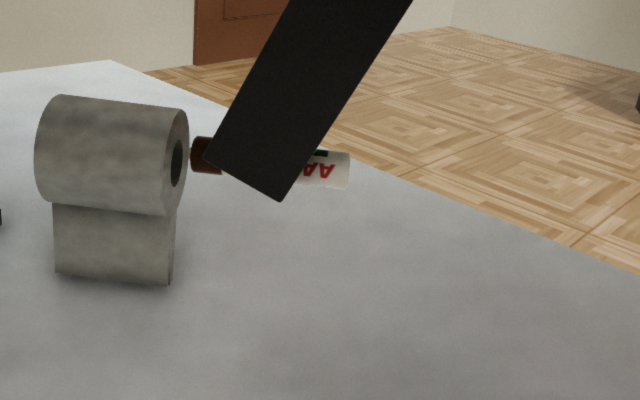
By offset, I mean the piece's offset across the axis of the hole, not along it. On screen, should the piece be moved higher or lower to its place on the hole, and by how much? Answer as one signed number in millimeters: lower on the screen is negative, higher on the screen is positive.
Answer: -3 mm
